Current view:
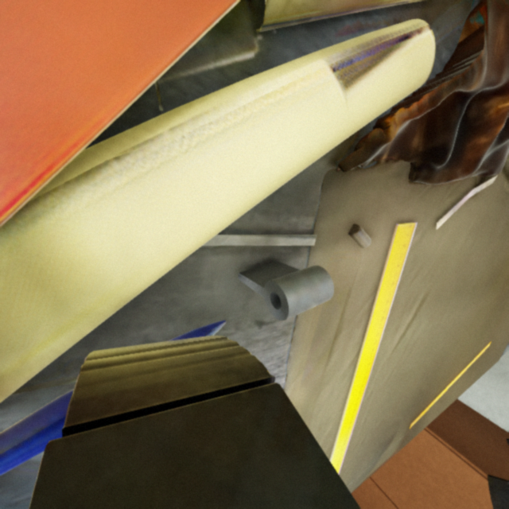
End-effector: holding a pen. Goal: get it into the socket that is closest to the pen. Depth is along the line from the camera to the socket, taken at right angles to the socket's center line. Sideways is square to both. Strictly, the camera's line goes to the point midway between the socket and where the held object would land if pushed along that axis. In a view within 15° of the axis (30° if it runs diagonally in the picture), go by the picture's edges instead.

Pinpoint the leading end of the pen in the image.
(225, 321)
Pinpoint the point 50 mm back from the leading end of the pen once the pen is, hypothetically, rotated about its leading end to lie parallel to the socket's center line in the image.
(91, 374)
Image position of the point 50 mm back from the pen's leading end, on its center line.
(109, 389)
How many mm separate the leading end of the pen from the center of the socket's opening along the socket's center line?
27.3 mm
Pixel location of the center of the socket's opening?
(275, 300)
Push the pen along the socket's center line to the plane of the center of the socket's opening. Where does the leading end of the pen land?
(275, 301)
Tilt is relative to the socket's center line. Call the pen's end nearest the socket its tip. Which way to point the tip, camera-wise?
Toward the camera.
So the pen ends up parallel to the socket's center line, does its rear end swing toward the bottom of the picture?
no
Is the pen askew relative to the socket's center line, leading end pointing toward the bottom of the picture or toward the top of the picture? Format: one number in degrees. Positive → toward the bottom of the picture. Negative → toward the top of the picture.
-6
